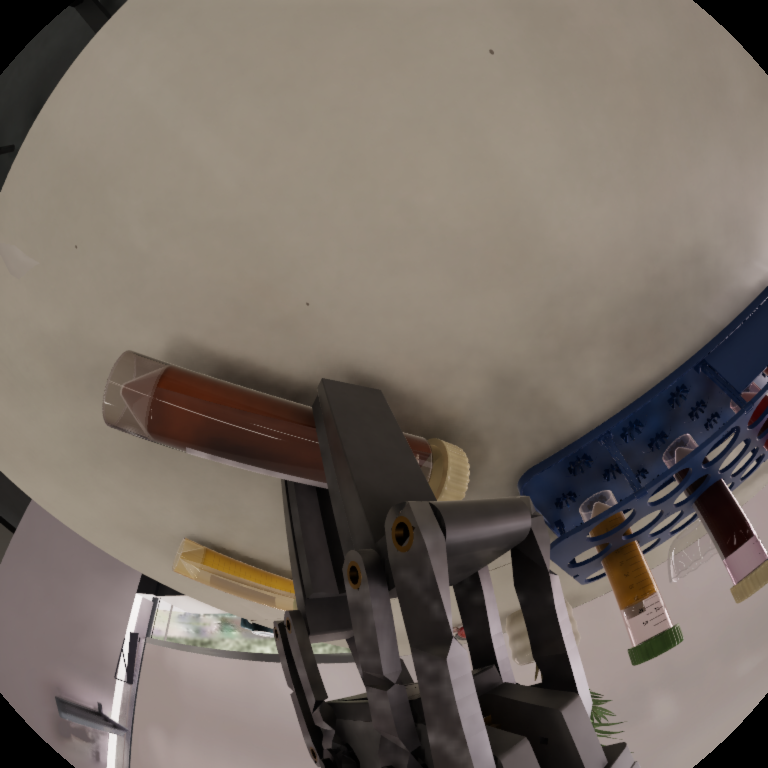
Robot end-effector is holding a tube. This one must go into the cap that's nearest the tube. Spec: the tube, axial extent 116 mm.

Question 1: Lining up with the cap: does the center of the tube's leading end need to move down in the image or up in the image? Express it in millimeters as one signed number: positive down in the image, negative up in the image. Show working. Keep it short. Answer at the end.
Leading end at [413, 469], cap at [422, 477]
Gap along the axis ≈ 4.9 mm
Pushed straight in, it lands at [423, 472]
Its miss has a component of 4.5 px up in the image
Scale that way ≈ 2.41 px/mm
Offset = 4.5 / 2.41 = 1.9 mm
Answer: +1.9
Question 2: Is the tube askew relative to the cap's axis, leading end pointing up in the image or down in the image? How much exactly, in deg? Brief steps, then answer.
Leading end at [413, 469]
50 mm back along its center line: [293, 442]
If it were straight, that would be at [296, 428]
The difference has a component of 13.4 px down in the image
At about 2.79 px/mm, that's 13.4 / 2.79 = 4.8 mm
Its rear end leans asin(4.8 / 50) = 6° that way, so its leading end points up in the image
Answer: 6 degrees up
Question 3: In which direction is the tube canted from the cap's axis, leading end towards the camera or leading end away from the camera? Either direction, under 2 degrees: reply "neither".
away
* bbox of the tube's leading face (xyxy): [396, 437, 433, 502]
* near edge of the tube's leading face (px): [431, 474]
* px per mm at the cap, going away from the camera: 1.2
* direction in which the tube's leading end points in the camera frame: [0.88, 0.29, 0.38]
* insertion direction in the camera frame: [0.87, 0.37, 0.32]
